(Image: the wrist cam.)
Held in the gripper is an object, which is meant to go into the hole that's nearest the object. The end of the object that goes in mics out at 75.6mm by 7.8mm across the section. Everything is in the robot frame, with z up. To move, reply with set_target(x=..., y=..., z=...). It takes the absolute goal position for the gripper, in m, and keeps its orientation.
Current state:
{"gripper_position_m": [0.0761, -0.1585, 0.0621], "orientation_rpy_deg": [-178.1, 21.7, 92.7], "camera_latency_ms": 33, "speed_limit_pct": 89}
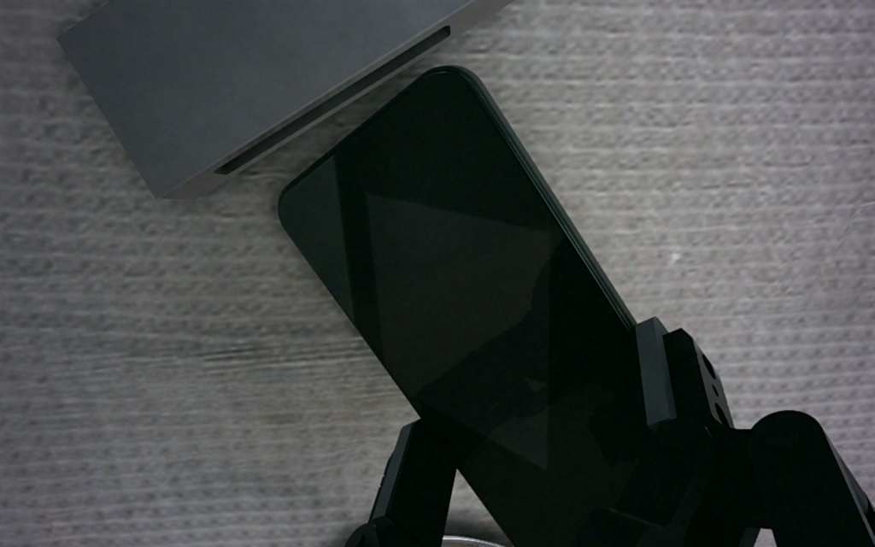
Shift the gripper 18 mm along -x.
set_target(x=0.0581, y=-0.1585, z=0.0621)

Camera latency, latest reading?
33 ms
